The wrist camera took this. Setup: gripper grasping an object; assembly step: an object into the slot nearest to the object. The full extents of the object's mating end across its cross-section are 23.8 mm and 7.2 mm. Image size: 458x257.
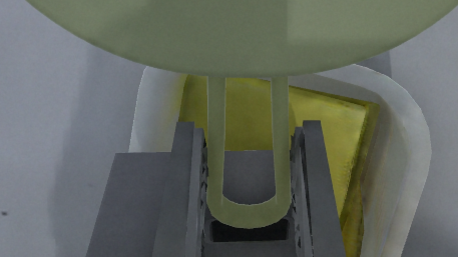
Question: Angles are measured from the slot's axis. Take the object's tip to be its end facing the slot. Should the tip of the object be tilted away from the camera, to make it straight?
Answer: Yes

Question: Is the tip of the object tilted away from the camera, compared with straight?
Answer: No
